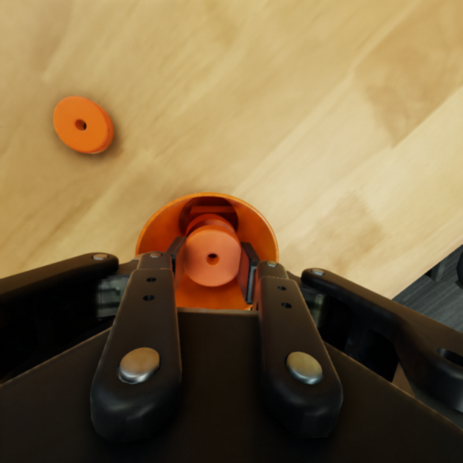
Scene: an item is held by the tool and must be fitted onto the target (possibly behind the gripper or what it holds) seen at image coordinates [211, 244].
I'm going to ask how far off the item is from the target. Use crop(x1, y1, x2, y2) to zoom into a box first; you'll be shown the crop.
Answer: crop(160, 200, 260, 300)
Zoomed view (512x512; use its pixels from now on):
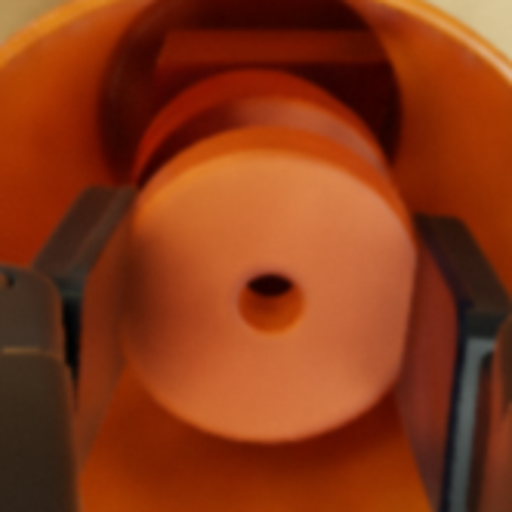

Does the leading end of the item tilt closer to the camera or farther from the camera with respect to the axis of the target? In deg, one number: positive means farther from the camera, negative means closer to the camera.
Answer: 1

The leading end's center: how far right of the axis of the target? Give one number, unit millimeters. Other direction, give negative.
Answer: 0.3
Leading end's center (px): (270, 269)
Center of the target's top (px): (265, 228)
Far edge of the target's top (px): (272, 351)
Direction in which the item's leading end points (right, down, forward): [-0.09, -0.30, 0.95]
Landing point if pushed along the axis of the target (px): (268, 229)
